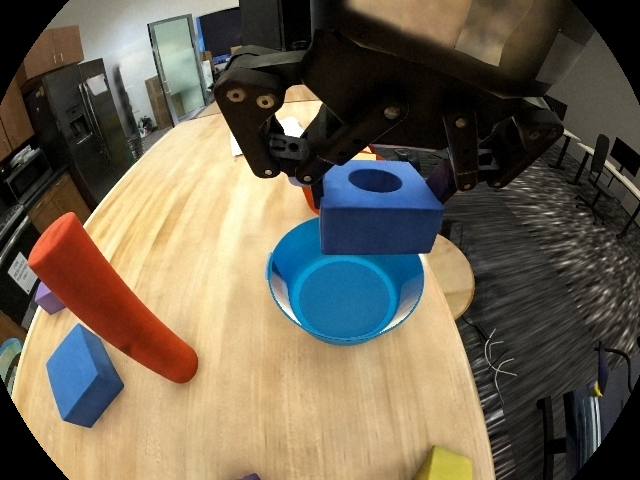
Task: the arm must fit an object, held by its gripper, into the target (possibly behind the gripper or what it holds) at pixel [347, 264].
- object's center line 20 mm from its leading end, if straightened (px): (371,201)
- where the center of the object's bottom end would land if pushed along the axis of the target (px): (366,239)
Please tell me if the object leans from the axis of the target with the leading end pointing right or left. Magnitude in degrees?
0°
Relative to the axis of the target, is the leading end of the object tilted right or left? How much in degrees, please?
0°
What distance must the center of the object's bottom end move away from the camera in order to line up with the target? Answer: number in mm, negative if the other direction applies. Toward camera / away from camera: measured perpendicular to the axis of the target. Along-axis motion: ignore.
-28.5
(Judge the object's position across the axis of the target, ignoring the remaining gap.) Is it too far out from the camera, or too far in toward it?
Too far out from the camera, 28.5 mm.
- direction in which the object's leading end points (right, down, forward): [0.01, 0.78, 0.63]
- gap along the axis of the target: 19.2 mm
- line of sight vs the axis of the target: 38°
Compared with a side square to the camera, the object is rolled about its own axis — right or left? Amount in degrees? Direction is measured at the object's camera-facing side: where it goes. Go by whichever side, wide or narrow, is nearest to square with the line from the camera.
14° right
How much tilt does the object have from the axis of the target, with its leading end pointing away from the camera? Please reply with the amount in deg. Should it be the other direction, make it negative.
-7
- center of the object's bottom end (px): (369,222)
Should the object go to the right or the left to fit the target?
It should go to the left.
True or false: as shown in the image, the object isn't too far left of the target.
True
